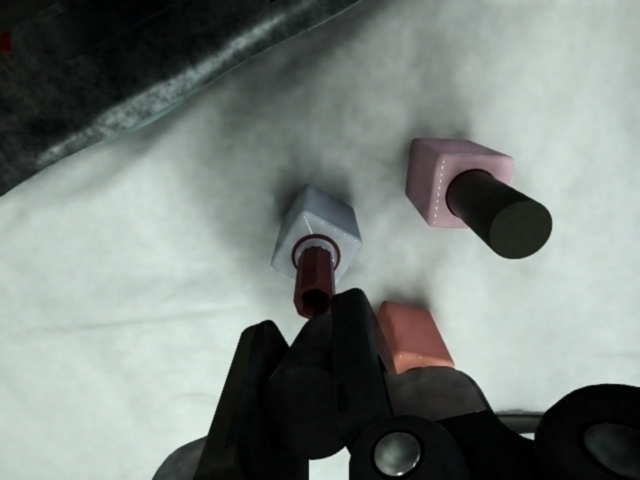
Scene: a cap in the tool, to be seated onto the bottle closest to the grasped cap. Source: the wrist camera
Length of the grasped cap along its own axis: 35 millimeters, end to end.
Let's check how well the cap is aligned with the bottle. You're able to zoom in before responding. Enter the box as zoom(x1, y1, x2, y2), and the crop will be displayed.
zoom(190, 200, 470, 480)
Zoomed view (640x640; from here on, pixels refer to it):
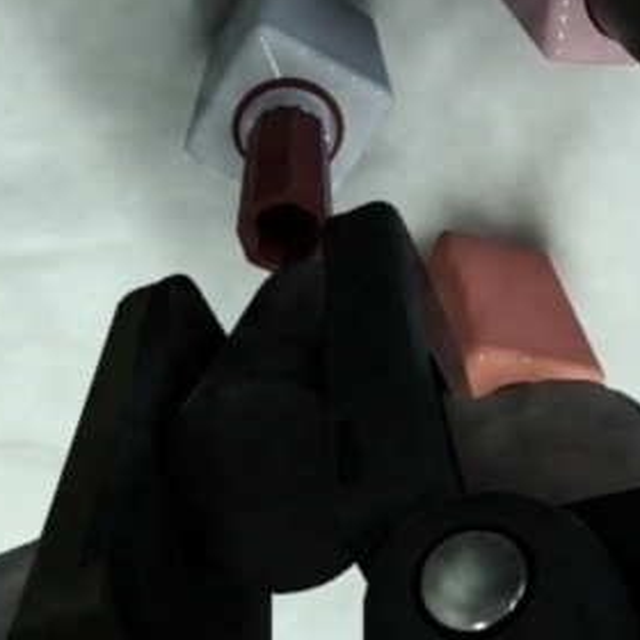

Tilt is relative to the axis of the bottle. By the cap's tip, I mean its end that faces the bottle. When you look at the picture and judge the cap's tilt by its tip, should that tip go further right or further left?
The tip should go further left.

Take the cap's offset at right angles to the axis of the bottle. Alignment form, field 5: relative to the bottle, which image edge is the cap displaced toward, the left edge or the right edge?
Right edge

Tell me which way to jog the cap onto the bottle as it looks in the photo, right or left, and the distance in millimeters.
Left, 4.2 millimeters

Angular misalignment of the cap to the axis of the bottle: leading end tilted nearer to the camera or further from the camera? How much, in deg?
further, 19 deg

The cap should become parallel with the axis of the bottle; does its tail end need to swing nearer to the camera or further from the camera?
further

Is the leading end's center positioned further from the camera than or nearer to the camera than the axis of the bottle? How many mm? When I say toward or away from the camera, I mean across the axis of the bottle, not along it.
further, 2.2 mm
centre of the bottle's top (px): [285, 234]
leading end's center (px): [321, 330]
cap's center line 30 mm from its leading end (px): [279, 457]
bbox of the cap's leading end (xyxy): [247, 256, 396, 403]
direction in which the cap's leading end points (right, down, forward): [0.14, -0.06, 0.99]
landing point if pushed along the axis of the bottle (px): [317, 249]
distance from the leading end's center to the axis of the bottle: 4.7 mm
